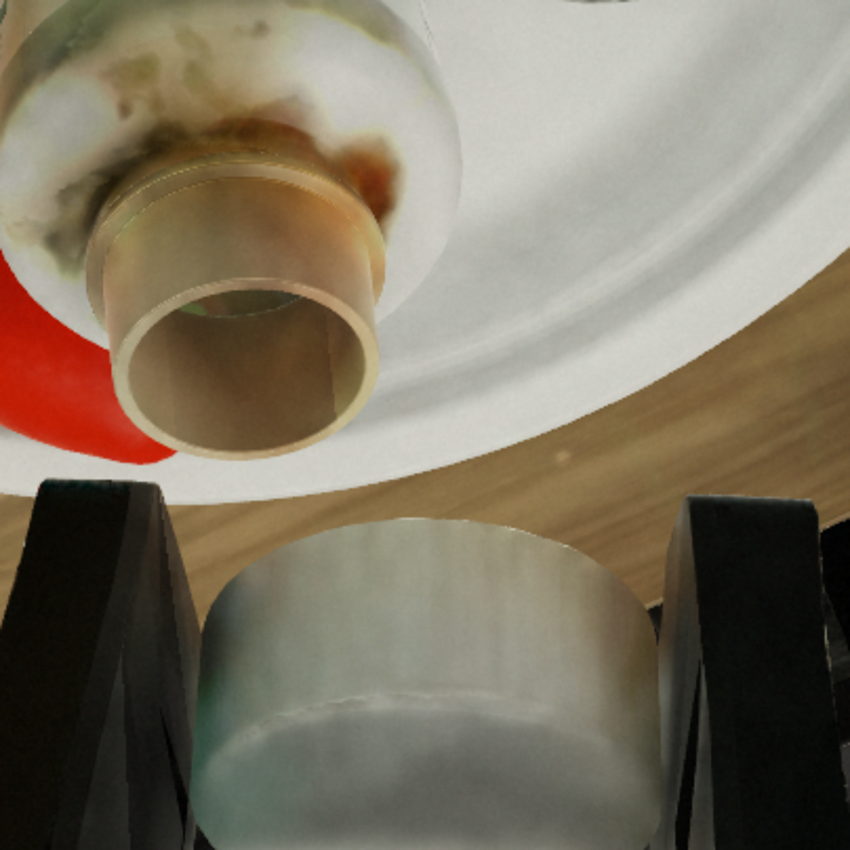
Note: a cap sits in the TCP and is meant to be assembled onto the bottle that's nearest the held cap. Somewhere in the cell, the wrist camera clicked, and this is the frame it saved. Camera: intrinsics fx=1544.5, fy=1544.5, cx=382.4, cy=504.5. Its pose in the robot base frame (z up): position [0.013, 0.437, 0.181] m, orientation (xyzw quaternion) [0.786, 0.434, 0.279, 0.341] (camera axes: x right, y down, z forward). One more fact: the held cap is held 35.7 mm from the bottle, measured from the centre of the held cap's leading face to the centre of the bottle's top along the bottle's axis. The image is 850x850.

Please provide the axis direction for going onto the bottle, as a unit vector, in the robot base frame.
[0.00, 0.00, -1.00]
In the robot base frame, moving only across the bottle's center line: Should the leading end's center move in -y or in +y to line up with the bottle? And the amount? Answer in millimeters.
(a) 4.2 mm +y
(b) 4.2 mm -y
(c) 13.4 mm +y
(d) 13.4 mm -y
d
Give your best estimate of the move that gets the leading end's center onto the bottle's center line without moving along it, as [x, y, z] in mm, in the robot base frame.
[7.0, -13.4, 0.0]
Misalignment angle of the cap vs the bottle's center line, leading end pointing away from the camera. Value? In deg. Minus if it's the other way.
+1
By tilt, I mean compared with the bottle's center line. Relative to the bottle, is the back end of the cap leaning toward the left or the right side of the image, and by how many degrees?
Toward the left side, 10 degrees
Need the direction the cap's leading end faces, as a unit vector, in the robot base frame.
[0.09, 0.16, -0.98]
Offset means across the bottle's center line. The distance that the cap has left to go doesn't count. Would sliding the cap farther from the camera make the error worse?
No
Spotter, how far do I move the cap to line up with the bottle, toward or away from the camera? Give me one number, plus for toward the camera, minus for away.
-11.9 mm
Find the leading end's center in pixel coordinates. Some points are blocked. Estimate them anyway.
(428, 651)
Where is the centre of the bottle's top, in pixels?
(248, 377)
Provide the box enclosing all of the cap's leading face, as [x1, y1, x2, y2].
[202, 513, 656, 761]
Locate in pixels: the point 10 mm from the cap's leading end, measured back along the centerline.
(425, 800)
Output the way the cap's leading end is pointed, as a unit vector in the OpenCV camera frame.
[0.04, -0.78, 0.62]
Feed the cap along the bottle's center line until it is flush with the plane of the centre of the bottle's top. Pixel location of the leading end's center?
(351, 250)
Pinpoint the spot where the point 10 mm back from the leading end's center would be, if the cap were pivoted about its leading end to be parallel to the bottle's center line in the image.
(456, 799)
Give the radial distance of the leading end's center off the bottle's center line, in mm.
15.1 mm
